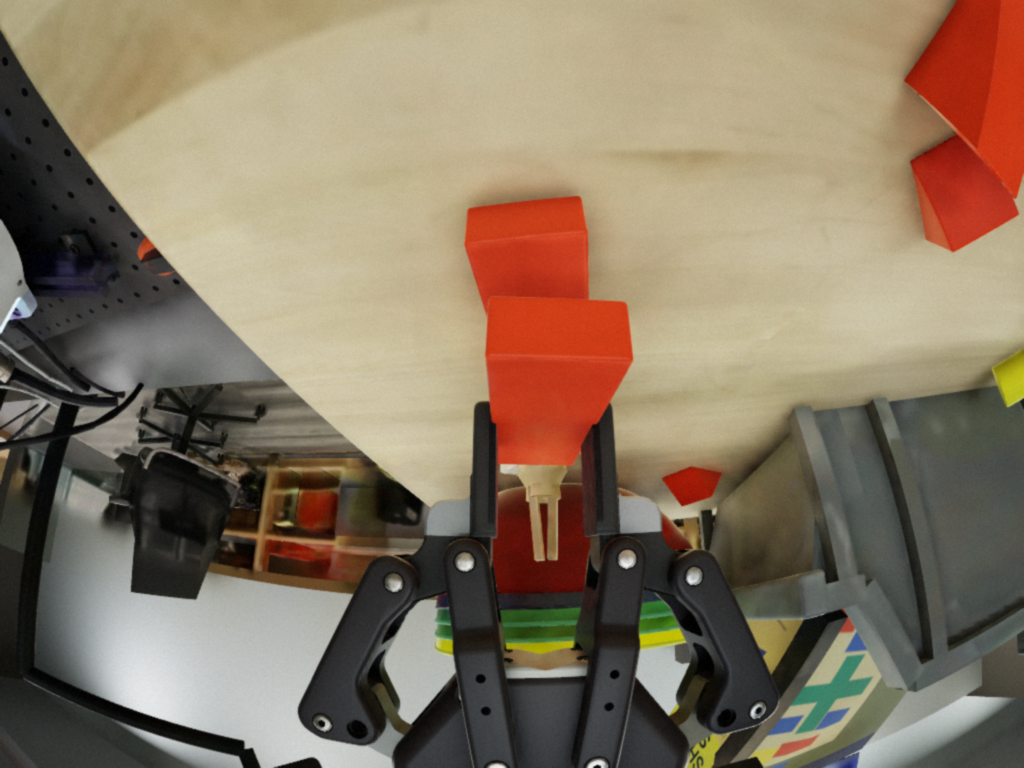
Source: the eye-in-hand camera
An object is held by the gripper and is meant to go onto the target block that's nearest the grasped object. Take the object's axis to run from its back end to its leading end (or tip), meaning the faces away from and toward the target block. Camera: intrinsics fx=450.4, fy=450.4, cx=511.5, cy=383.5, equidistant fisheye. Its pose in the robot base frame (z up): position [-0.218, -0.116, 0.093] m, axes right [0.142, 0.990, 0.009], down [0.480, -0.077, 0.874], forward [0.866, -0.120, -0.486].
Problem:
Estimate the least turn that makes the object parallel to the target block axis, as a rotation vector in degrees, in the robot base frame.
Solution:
[-3, -5, 0]

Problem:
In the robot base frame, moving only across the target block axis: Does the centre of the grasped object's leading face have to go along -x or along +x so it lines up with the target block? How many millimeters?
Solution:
0.5 mm -x

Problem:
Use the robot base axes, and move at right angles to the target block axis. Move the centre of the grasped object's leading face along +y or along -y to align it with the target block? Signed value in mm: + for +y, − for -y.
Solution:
0.2

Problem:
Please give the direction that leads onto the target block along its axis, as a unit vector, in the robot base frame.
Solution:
[0.00, 0.00, -1.00]

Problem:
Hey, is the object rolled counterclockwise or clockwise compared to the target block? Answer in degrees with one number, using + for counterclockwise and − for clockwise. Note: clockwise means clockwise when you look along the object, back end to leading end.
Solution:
-9

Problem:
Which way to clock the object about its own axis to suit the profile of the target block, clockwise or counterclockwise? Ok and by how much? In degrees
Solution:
9° counterclockwise

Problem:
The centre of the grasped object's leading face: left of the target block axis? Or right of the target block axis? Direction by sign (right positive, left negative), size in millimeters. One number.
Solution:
-0.2

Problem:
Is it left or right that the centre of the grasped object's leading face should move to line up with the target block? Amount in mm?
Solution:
0.2 mm right

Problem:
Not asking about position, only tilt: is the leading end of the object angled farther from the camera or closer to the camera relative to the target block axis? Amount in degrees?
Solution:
5° closer

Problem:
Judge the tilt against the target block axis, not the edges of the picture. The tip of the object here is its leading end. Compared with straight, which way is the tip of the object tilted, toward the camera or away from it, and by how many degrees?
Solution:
Toward the camera, 5°
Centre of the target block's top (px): (542, 343)
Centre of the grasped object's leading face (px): (543, 382)
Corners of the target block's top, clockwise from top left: (461, 243), (590, 230), (589, 403), (514, 409)
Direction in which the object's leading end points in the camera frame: [0.02, -0.92, 0.40]
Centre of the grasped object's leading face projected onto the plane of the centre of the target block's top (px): (541, 344)
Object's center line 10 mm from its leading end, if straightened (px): (545, 413)
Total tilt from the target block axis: 6°
